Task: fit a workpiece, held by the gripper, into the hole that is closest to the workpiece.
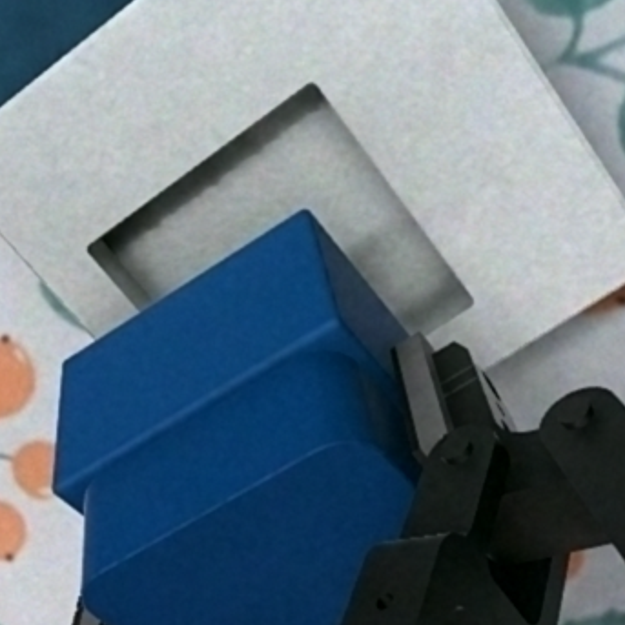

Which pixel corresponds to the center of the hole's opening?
(282, 276)
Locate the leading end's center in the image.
(264, 373)
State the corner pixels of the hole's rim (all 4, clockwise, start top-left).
(83, 248), (312, 79), (476, 303), (255, 445)
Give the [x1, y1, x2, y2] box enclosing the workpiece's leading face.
[59, 203, 452, 510]
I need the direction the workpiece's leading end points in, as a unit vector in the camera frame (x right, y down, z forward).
[-0.13, -0.57, 0.81]
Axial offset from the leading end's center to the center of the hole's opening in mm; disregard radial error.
14 mm
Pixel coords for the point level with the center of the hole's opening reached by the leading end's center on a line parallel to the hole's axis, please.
(266, 346)
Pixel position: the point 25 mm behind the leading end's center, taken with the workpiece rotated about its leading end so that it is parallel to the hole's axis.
(260, 433)
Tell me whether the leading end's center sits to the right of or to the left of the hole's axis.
Left
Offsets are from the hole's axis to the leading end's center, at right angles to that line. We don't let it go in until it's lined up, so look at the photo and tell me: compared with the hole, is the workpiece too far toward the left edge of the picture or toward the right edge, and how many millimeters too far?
Toward the left edge, 3 mm
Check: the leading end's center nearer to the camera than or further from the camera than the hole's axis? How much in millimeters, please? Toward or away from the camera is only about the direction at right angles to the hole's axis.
18 mm further
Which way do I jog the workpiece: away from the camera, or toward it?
toward
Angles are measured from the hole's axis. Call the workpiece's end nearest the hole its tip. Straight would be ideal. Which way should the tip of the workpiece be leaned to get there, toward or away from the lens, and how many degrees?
Away from the lens, 13°
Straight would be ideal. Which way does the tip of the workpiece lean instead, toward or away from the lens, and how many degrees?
Toward the lens, 13°
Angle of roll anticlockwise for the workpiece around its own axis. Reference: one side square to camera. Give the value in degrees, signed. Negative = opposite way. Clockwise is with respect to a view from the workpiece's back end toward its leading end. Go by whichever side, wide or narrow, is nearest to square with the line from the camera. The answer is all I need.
27
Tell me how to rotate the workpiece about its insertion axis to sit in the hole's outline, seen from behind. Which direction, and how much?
Counterclockwise, 2 degrees
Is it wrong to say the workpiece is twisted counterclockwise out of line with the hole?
Yes
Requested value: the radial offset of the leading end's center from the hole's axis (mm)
18
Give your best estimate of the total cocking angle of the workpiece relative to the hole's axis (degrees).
16
